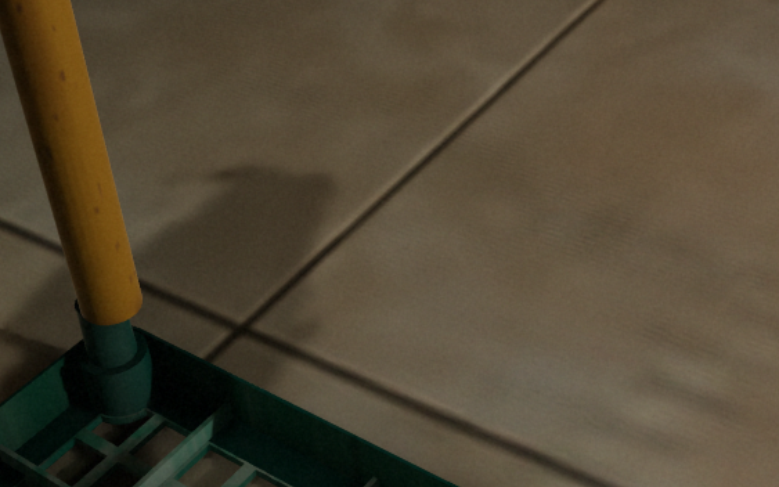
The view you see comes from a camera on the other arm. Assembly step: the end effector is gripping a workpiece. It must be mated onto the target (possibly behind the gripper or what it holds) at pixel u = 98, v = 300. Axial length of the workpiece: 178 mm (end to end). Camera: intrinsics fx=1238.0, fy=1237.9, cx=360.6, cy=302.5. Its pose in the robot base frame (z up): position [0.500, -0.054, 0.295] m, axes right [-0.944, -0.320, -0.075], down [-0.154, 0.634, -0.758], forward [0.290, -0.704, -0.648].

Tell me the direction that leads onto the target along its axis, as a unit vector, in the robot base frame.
[0.00, 0.00, -1.00]
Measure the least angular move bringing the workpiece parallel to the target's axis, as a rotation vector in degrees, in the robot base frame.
[0, 0, 0]
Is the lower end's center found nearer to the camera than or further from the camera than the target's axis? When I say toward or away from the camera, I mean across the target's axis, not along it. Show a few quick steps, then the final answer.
Lower end at (111, 304), target at (98, 300)
Gap along the axis ≈ 2.6 mm
Pushed straight on, it lands at (113, 311)
Its miss has a component of 13.6 px nearer to the camera
Scale that way ≈ 1.95 px/mm
Offset = 13.6 / 1.95 = 7.0 mm
So: Nearer
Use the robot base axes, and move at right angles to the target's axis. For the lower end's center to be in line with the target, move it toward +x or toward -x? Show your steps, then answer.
Move to the right ≈ -3.6 mm, along [-0.80, -0.61, 0.00]
Move further from the camera ≈ 7.0 mm, along [0.61, -0.80, 0.00]
x: -3.6 × -0.8 + 7.0 × 0.61 = 7.2 mm
So: +x
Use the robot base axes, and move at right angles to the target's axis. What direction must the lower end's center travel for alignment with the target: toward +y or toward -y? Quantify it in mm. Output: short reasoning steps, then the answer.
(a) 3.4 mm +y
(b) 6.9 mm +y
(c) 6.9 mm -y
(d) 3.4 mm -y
Move to the right ≈ -3.6 mm, along [-0.80, -0.61, 0.00]
Move further from the camera ≈ 7.0 mm, along [0.61, -0.80, 0.00]
y: -3.6 × -0.61 + 7.0 × -0.8 = -3.4 mm
So: d
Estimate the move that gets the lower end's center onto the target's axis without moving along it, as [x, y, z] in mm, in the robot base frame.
[7.1, -3.4, 0.0]
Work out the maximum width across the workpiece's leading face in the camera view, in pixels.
63 px
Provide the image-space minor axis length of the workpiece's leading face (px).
39 px
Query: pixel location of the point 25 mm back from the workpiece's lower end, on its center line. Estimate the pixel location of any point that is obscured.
(95, 242)
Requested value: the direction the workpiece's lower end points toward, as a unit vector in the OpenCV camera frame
[0.07, 0.76, 0.65]
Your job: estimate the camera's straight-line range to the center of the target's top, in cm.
40.5 cm
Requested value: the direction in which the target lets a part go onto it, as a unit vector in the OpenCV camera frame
[0.08, 0.76, 0.65]
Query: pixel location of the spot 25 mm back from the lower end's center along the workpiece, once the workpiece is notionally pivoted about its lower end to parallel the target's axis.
(94, 242)
